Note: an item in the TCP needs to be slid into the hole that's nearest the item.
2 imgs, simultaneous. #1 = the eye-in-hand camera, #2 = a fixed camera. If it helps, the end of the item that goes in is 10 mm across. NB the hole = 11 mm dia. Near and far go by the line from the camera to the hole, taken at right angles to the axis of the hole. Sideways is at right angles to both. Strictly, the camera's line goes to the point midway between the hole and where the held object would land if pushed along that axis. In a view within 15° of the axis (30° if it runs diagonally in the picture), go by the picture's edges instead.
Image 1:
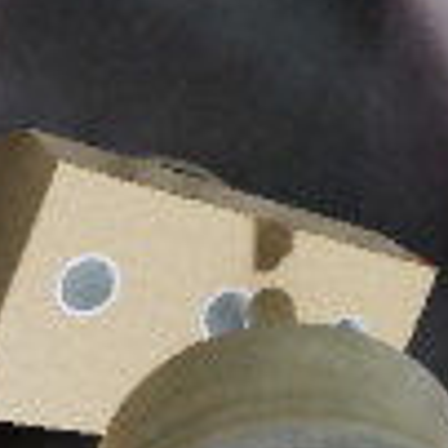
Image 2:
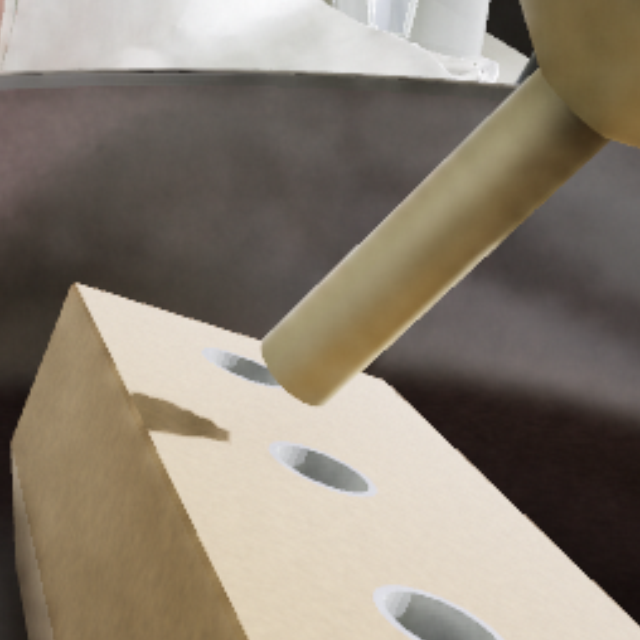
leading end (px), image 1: (271, 309)
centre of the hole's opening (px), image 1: (227, 315)
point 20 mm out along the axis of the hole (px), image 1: (273, 356)
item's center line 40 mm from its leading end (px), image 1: (280, 426)
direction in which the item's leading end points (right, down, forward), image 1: [-0.06, -0.31, 0.95]
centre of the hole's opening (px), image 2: (322, 468)
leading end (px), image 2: (295, 370)
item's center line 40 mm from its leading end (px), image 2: (557, 120)
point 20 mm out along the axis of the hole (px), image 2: (391, 303)
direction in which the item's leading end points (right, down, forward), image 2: [-0.64, 0.66, 0.39]
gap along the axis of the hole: 9 mm
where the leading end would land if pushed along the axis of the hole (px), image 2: (266, 442)
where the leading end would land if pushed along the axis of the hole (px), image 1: (251, 292)

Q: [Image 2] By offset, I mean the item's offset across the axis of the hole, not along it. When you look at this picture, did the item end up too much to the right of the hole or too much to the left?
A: left

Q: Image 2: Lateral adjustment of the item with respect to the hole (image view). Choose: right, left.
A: Right

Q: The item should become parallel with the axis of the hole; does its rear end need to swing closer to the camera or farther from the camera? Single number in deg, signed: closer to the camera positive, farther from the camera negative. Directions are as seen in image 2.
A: -16

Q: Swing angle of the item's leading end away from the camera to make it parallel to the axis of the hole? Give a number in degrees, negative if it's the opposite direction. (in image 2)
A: -16

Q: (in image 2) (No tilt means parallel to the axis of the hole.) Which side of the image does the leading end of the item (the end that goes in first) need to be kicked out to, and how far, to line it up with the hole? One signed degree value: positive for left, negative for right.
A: -22°

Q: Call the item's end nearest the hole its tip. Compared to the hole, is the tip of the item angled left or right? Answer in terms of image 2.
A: Left.

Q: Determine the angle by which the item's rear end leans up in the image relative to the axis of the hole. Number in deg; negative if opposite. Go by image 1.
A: -21

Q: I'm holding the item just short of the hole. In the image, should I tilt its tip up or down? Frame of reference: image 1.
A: Down
